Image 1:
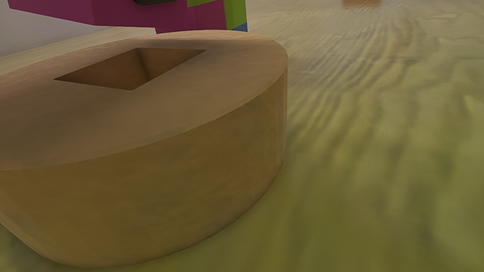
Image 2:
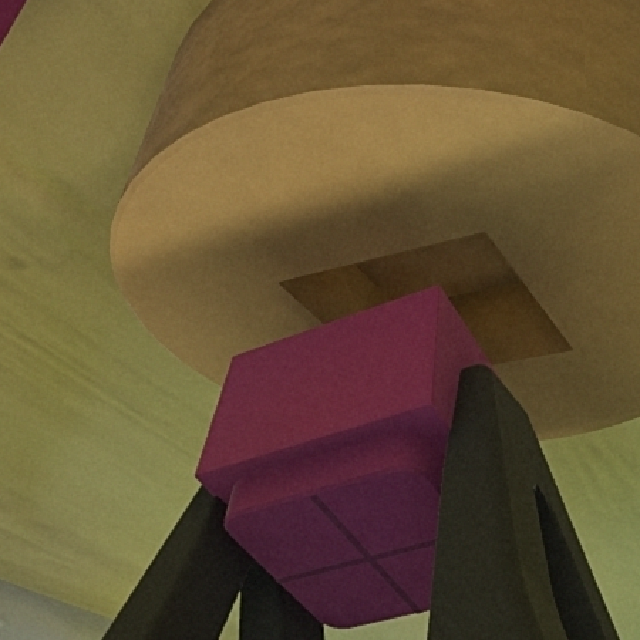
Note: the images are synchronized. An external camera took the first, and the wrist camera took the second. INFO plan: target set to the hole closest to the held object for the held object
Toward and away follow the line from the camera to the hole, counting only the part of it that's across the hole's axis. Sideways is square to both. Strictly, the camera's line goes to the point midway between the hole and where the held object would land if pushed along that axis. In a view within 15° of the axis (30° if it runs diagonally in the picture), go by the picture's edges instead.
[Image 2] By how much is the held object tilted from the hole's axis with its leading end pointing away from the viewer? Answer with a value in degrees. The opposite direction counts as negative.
15

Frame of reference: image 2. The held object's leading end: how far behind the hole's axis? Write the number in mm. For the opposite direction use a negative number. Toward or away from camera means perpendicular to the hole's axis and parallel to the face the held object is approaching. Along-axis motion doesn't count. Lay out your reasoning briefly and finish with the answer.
Image 2: leading end at (388, 397), hole at (430, 317)
Image 1: leading end at (108, 19), hole at (135, 63)
Let g be the gap along the axis, d the offset away from image 2's camera, and s the offset to the right in image 2
s ≈ -4.9 mm
In image 2 it looks 11.6 mm out along the axis: 0.86 g + 0.51 d + 0.01 s = 11.6
In image 1 it looks -2.7 mm across the axis (right is positive): -0.99 d + 0.12 s = -2.7
Solving: g = 12.3 mm, d = 2.1 mm
So: 2.1

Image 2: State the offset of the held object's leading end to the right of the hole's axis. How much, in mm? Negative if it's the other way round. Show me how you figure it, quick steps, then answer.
Leading end at (388, 397), hole at (430, 317)
Gap along the axis ≈ 12.3 mm
Pushed straight in, it lands at (396, 321)
Its miss has a component of 33.3 px to the left
Scale that way ≈ 6.75 px/mm
Offset = 33.3 / 6.75 = 4.9 mm
So: -4.9

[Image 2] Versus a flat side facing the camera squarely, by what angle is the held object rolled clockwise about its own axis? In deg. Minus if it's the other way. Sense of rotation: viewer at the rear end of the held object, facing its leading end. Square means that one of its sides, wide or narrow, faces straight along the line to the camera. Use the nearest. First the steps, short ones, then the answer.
Across its leading end, its midline runs from (292, 427) to (491, 365)
Square to the camera, that would run from (275, 385) to (500, 410)
So it's rolled about 33° anticlockwise
So: -33

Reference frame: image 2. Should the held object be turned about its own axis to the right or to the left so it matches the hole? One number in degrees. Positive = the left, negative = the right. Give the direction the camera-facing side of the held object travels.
0

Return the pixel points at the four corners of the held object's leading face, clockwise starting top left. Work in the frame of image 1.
(8, 8), (116, 16), (187, 28), (94, 25)

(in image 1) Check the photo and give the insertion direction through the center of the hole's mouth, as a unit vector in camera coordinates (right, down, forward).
[0.10, 0.81, 0.58]

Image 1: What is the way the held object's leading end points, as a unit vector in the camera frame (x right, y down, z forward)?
[-0.13, 0.88, 0.45]

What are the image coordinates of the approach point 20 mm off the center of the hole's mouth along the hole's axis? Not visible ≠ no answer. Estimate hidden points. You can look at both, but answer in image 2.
(419, 447)

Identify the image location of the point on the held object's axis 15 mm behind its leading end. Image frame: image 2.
(377, 489)

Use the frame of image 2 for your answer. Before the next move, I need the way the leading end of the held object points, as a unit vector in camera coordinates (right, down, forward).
[0.05, -0.57, 0.82]

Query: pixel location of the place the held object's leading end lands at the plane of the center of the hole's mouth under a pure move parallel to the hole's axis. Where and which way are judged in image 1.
(125, 61)

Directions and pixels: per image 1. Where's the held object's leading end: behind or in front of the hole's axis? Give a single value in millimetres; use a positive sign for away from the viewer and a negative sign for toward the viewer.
4.7

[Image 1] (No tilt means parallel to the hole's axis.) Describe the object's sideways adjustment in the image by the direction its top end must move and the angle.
Left, 15°
